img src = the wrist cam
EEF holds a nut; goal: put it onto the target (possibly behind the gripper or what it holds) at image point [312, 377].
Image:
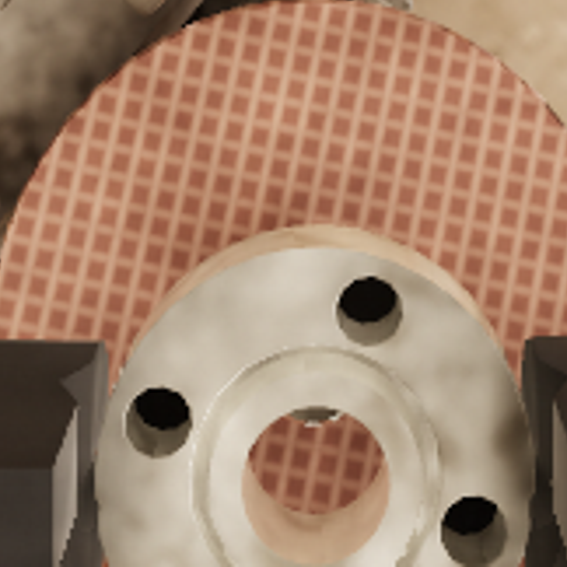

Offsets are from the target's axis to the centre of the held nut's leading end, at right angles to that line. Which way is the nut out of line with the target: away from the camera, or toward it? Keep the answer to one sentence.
It is out of line toward the camera.
